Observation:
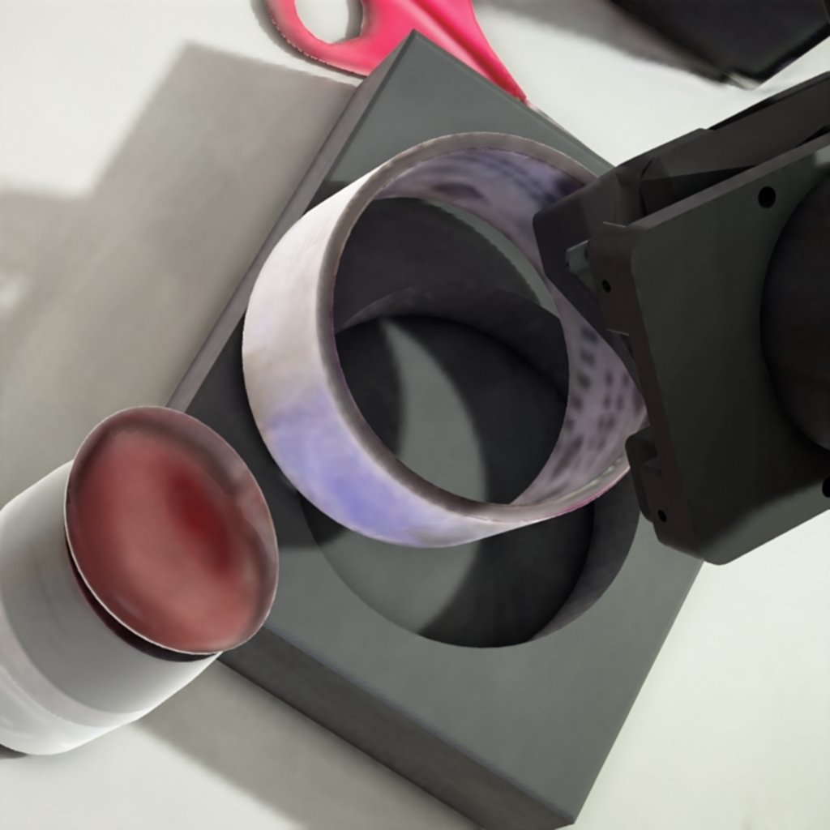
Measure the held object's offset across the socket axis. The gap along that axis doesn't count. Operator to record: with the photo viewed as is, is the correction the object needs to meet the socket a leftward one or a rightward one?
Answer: Rightward

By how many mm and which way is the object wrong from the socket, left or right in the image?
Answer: 14.3 mm left

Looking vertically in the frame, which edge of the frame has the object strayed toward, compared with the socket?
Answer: The top edge

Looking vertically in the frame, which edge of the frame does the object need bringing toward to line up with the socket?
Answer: The bottom edge

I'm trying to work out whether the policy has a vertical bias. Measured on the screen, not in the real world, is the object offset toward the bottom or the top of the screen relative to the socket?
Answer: Top

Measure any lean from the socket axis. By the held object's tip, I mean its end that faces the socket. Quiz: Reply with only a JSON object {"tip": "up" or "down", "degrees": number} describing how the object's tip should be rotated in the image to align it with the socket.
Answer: {"tip": "down", "degrees": 4.5}

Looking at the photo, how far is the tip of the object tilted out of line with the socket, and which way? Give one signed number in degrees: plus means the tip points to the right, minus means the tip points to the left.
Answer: -3.1°

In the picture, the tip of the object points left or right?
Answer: left

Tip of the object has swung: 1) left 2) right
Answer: 1
